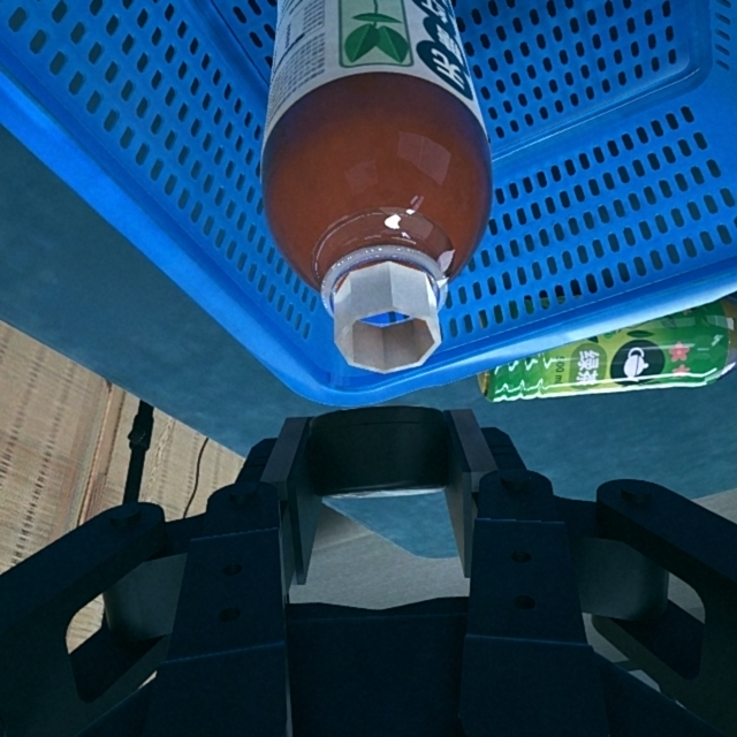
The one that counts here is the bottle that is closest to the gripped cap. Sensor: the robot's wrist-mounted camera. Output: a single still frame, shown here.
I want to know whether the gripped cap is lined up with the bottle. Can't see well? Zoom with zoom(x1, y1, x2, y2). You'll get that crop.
zoom(160, 220, 500, 560)
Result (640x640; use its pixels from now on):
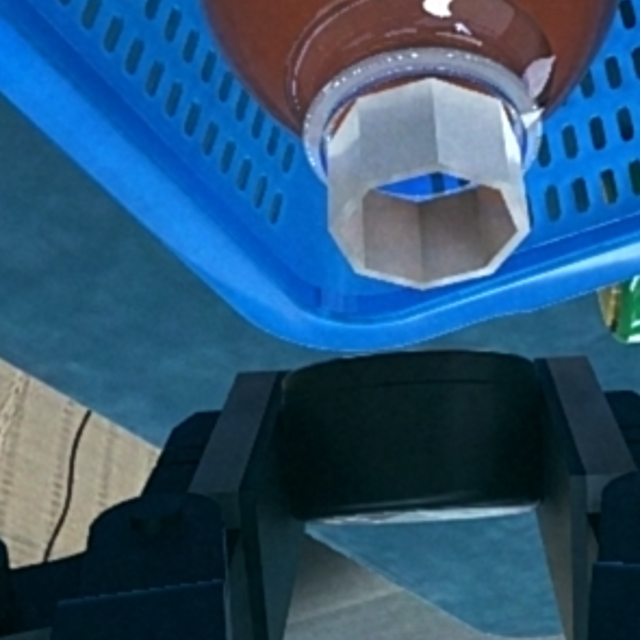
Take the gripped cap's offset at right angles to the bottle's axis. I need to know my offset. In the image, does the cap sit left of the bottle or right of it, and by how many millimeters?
Left of it, 3.6 mm
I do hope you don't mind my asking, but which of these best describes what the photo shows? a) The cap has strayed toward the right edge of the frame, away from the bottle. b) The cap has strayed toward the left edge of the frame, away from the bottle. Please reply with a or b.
b
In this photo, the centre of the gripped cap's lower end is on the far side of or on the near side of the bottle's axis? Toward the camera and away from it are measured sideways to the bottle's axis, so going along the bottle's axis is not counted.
Far side
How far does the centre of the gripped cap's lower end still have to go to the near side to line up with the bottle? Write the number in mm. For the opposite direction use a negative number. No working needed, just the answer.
4.9
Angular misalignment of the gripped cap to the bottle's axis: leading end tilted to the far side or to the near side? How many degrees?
Near side, 22°
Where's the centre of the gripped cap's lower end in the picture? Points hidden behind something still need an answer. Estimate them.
(409, 372)
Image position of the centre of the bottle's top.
(430, 231)
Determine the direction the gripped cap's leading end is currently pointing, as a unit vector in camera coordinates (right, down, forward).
[-0.05, -0.97, 0.24]
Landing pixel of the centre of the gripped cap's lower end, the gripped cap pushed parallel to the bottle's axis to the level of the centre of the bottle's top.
(403, 256)
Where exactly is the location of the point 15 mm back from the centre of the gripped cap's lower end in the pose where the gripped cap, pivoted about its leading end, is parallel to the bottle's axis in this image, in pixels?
(416, 485)
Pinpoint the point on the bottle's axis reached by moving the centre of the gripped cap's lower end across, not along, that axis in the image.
(438, 348)
